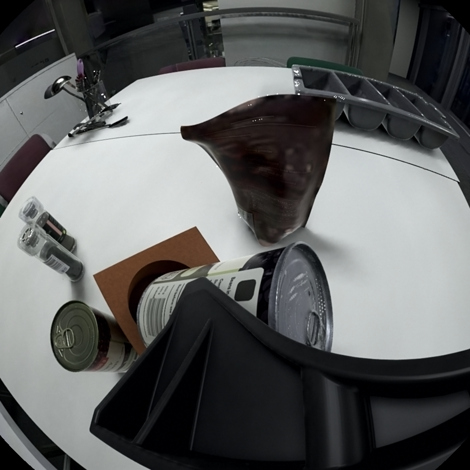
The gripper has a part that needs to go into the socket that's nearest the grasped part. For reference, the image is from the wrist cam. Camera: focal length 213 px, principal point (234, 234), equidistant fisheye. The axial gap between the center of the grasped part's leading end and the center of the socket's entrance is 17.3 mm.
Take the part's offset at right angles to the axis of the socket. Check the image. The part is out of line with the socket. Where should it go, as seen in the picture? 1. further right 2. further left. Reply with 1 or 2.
2
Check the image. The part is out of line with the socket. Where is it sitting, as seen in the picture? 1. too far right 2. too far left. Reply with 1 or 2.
1
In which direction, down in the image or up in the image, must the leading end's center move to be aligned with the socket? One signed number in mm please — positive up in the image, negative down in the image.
18
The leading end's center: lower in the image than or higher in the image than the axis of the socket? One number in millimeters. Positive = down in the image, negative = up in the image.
18
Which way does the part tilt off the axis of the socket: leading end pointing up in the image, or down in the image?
Up
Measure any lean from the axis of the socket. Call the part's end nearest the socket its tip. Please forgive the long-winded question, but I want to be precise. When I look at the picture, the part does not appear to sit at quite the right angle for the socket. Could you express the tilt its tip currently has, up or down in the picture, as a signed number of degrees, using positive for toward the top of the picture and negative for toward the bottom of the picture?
+6°
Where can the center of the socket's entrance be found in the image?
(169, 299)
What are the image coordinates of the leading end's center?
(178, 318)
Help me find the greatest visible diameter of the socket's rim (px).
84 px
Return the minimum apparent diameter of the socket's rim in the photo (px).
78 px
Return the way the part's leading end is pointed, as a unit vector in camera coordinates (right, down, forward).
[-0.77, 0.24, 0.59]
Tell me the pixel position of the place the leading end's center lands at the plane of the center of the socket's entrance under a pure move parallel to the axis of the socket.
(174, 320)
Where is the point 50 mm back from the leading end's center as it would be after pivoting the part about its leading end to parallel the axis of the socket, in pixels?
(194, 307)
